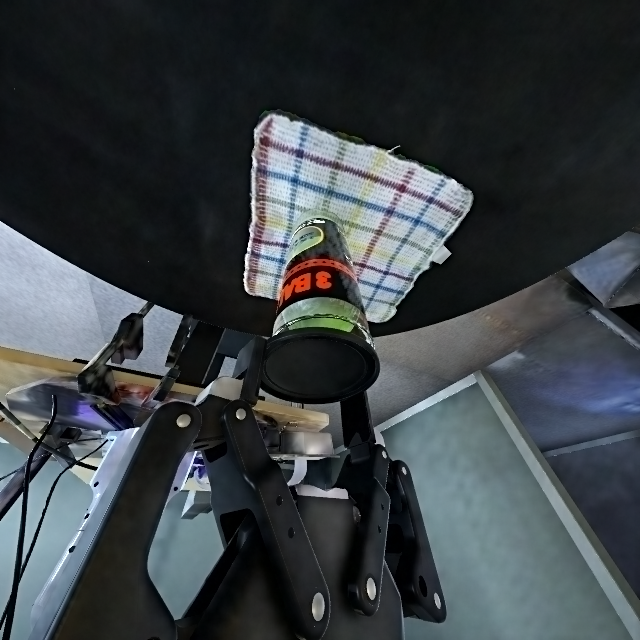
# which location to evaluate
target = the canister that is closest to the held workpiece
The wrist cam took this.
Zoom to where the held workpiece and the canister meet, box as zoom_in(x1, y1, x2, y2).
zoom_in(240, 230, 490, 480)
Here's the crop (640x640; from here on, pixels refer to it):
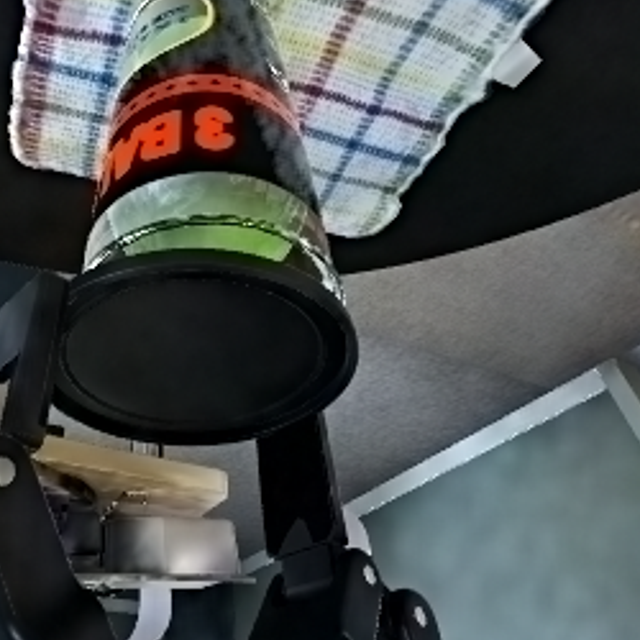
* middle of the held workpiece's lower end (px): [193, 356]
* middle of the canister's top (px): [209, 319]
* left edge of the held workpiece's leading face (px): [32, 359]
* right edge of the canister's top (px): [344, 317]
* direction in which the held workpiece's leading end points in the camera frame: [-0.02, -0.70, 0.72]
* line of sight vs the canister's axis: 53°

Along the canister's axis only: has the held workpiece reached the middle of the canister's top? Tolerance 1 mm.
no
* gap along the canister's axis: 14.1 mm
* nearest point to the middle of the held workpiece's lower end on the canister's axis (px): [210, 363]
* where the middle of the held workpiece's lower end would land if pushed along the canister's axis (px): [193, 311]

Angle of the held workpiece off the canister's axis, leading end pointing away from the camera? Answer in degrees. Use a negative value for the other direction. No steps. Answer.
0

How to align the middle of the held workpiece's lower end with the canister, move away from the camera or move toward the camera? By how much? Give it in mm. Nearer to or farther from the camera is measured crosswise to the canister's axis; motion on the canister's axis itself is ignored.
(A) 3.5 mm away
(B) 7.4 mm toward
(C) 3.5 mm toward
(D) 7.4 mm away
A

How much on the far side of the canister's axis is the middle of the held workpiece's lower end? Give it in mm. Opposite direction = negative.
-3.5
